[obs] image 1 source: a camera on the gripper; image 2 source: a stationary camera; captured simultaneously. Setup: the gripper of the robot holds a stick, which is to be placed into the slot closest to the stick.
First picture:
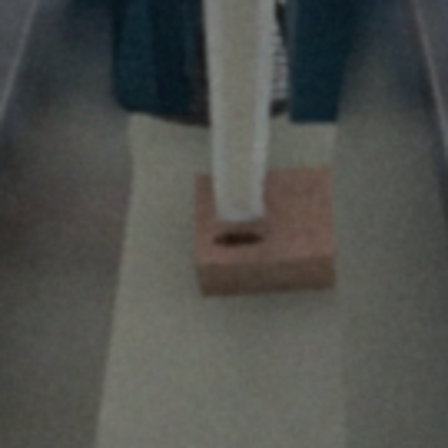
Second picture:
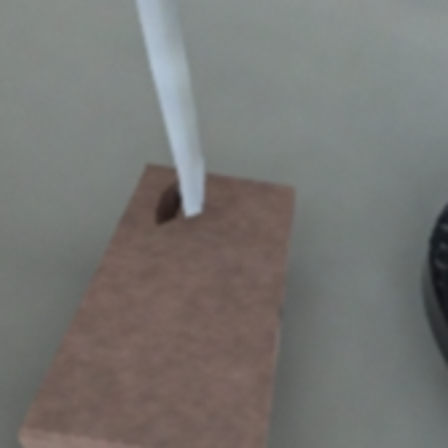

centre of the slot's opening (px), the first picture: (237, 239)
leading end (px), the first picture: (239, 217)
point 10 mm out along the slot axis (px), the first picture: (235, 217)
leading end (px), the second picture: (197, 198)
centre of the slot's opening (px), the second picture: (170, 203)
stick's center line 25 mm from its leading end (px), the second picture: (163, 39)
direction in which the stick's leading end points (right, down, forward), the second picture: [0.08, 0.66, 0.75]
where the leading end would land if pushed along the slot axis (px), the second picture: (197, 210)
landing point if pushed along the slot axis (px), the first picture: (240, 222)
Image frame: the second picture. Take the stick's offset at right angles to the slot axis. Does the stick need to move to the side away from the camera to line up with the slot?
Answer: Yes
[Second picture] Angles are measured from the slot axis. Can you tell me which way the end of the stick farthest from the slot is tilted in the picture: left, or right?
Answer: Left
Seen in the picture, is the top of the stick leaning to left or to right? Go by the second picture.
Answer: left
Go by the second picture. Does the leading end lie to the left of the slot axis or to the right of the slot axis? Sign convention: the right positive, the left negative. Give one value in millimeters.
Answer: 4.3
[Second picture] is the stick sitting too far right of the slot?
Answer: yes
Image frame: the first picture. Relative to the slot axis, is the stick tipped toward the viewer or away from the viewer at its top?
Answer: toward
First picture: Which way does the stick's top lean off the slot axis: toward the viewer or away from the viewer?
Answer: toward
